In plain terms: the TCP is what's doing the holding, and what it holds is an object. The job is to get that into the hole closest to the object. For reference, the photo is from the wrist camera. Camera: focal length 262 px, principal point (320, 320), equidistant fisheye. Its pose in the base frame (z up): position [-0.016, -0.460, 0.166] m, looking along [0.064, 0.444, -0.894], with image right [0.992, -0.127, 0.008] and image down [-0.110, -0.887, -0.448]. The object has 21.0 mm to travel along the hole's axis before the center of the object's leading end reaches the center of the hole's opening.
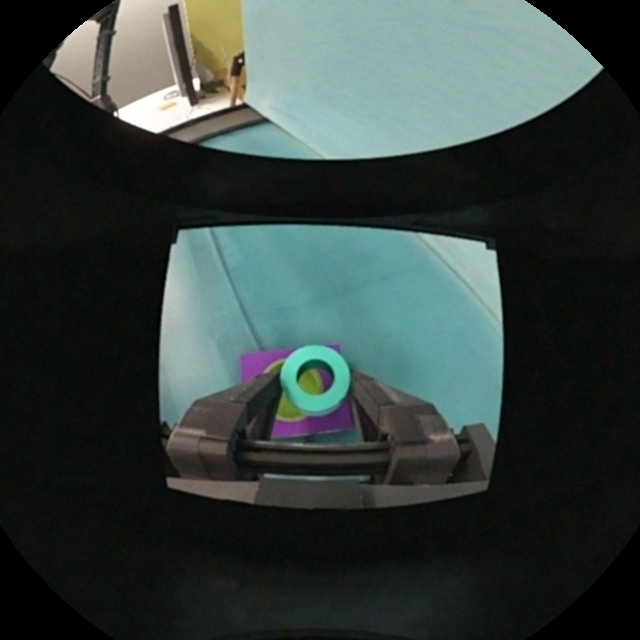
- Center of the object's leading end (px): (315, 385)
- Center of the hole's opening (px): (290, 388)
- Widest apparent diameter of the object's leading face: 63 px
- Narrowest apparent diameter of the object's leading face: 60 px
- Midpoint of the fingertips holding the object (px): (316, 374)
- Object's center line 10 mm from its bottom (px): (315, 380)
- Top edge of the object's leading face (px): (315, 356)
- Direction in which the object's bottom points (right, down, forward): [-0.01, 0.50, 0.86]
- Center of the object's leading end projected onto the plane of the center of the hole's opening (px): (315, 391)
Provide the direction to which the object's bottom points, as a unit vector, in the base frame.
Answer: [-0.01, -0.06, -1.00]
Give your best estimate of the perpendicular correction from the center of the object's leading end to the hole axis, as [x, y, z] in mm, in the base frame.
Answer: [-19.2, 3.9, 0.0]
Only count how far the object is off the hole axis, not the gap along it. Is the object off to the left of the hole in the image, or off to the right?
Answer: It's off to the right.
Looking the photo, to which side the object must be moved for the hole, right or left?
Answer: Left
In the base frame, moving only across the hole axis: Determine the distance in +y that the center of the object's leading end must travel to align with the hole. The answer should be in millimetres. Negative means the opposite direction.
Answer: 3.9
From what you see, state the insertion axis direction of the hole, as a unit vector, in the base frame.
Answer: [0.00, 0.00, -1.00]
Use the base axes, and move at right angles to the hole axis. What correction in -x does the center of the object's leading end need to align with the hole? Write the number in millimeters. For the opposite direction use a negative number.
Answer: 19.2
